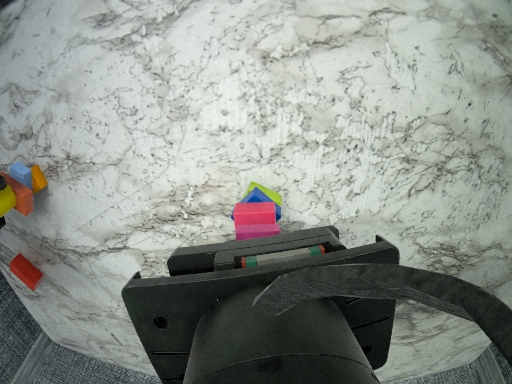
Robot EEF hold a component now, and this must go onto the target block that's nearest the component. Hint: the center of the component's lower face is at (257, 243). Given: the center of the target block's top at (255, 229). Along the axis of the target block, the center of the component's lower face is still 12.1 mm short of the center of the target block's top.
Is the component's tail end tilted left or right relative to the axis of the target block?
Right
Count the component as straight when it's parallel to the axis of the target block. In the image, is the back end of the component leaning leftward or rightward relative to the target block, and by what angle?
Rightward, 5°
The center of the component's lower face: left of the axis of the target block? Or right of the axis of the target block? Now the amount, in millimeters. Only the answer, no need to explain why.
Right, 3.1 mm
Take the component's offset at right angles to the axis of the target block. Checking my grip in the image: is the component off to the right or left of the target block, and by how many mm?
Right, 3.1 mm
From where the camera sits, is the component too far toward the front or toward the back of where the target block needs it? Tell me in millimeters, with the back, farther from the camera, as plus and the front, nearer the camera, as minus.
+3.8 mm
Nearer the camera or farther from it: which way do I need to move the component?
Nearer the camera.
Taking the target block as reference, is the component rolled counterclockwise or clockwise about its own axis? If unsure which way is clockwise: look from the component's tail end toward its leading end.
Clockwise
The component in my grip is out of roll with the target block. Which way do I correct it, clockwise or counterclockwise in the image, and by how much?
Counterclockwise, by 3°.
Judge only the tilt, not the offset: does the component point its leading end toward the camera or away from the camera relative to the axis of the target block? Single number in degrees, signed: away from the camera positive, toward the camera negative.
15
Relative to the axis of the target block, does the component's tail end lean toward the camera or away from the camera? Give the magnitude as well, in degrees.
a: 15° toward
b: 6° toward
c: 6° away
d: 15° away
a
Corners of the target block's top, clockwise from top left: (232, 212), (274, 211), (276, 244), (237, 244)
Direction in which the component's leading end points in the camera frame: [-0.05, -0.23, 0.97]
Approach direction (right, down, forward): [0.08, -0.46, 0.88]
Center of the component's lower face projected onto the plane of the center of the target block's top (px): (258, 233)
